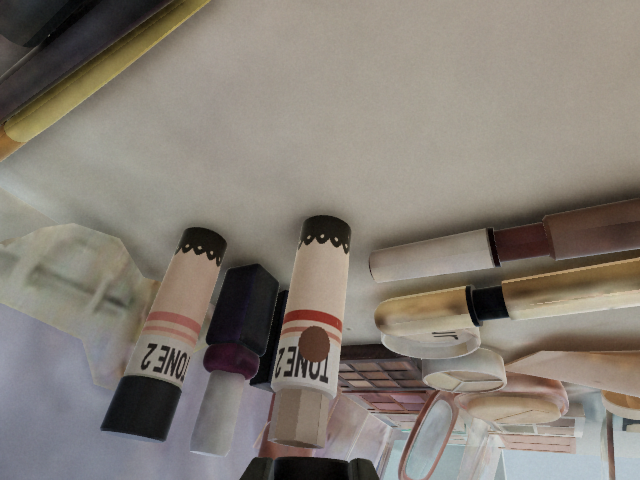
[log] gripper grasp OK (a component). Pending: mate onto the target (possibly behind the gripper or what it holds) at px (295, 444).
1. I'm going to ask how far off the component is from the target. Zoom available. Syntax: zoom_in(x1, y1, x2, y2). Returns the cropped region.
zoom_in(250, 320, 410, 480)
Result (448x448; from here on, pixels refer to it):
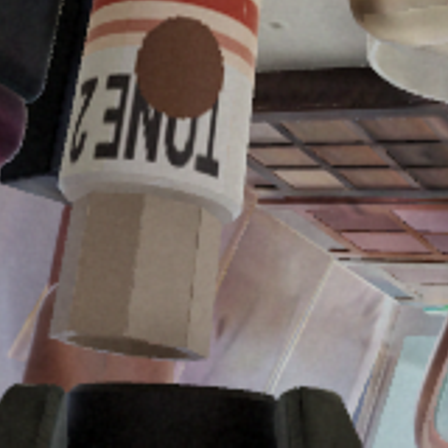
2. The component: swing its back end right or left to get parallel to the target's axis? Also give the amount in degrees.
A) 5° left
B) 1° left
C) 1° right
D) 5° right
A
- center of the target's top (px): (128, 347)
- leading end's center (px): (174, 392)
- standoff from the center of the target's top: 3.2 mm
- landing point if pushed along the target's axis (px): (179, 352)
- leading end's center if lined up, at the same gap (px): (122, 386)
